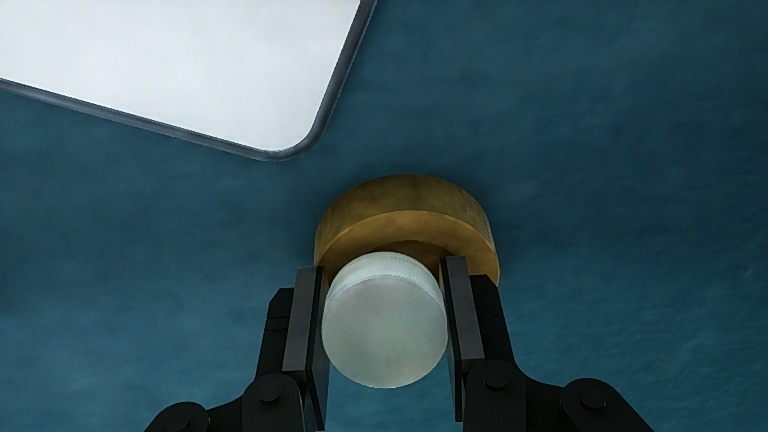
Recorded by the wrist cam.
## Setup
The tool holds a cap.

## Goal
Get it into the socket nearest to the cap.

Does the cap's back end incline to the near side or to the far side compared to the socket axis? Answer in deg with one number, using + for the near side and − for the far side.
22

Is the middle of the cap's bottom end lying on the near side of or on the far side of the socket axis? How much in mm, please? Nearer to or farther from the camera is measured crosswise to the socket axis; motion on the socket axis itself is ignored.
near side, 0.5 mm

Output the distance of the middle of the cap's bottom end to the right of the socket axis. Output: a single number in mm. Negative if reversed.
-6.4

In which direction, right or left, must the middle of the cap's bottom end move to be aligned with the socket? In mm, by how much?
right, 6.4 mm

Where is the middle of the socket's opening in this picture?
[406, 283]

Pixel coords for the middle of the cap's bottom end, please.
[384, 304]

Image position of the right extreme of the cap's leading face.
[441, 300]

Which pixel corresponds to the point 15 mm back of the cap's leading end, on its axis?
[384, 331]

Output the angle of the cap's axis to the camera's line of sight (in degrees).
26°

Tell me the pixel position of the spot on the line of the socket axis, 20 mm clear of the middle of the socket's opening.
[411, 340]

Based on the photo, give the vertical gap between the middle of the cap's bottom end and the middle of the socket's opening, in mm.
7.5 mm

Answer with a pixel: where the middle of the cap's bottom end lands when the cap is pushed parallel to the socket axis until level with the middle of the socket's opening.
[383, 284]

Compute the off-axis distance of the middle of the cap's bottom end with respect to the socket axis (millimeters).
6.4 mm
